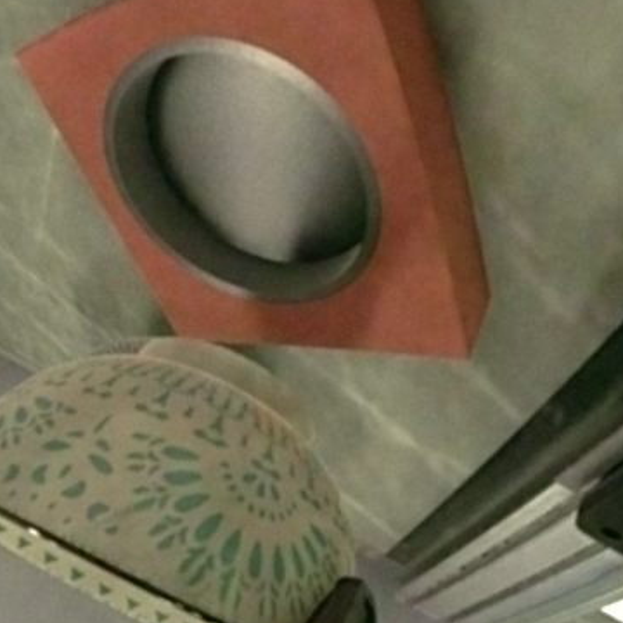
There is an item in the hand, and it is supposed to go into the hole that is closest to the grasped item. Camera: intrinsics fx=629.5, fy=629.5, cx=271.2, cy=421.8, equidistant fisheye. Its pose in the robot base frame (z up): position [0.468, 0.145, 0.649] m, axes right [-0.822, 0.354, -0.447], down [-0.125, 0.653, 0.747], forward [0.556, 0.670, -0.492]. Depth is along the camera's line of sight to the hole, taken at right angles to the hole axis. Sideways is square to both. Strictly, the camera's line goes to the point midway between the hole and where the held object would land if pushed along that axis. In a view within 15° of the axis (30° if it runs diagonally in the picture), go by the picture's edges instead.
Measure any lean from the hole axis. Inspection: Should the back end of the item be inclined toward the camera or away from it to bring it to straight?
The back end should be inclined 4° toward the camera.

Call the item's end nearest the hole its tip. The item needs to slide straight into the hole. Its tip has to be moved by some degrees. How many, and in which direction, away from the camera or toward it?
4 degrees, away from the camera.

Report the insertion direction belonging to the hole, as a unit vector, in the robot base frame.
[0.00, 0.00, -1.00]

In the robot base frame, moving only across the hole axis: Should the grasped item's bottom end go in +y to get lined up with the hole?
No

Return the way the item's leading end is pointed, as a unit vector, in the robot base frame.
[0.01, -0.12, -0.99]

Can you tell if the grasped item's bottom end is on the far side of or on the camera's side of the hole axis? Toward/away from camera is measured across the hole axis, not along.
Far side

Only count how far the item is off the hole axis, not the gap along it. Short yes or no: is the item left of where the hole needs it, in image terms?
No

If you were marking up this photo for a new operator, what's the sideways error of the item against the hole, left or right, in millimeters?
Right, 35.4 mm

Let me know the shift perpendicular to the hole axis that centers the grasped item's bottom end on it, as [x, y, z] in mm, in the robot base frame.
[2.6, -43.0, 0.0]
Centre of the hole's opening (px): (229, 184)
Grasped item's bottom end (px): (226, 397)
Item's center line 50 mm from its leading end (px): (142, 558)
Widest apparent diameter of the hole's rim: 285 px
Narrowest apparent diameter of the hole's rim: 204 px
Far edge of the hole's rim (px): (183, 258)
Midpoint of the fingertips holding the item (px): (324, 574)
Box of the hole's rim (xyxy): [113, 52, 367, 294]
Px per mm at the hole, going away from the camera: 2.5
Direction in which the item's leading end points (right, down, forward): [0.39, -0.82, 0.41]
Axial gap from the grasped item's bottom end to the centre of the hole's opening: 41.0 mm
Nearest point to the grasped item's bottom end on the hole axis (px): (146, 274)
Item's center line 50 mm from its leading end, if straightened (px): (128, 547)
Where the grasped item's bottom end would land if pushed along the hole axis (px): (290, 301)
